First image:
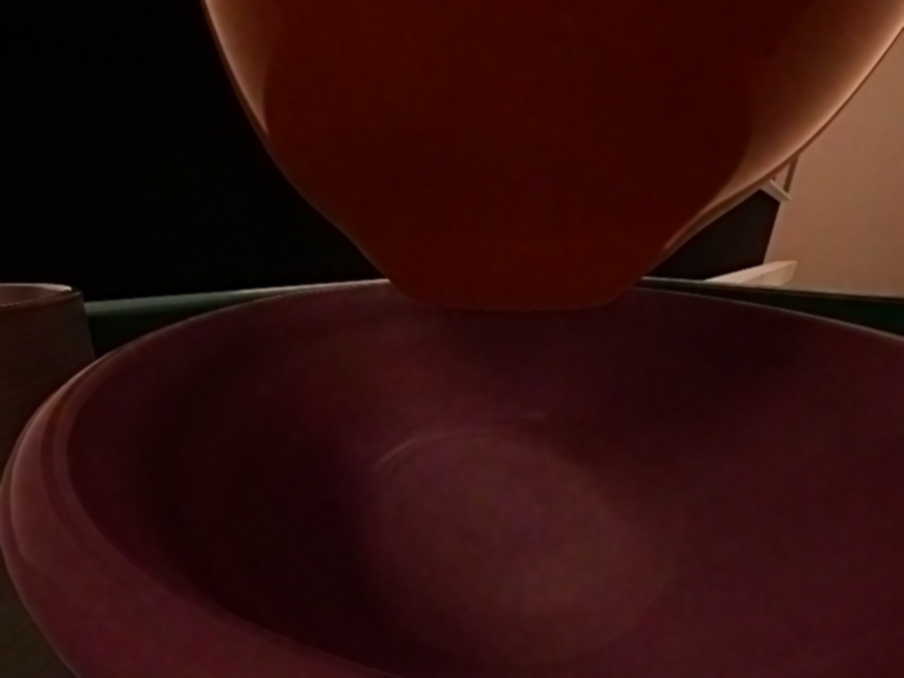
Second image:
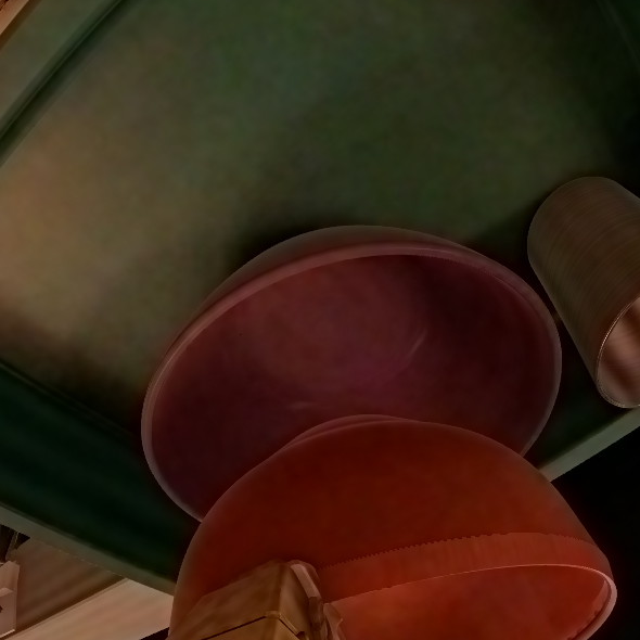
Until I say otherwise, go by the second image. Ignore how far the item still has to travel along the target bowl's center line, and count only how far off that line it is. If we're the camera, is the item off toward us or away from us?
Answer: away from us
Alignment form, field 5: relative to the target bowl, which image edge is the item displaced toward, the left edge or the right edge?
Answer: Left edge
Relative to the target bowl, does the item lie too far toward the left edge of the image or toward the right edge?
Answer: It lies too far toward the left edge.
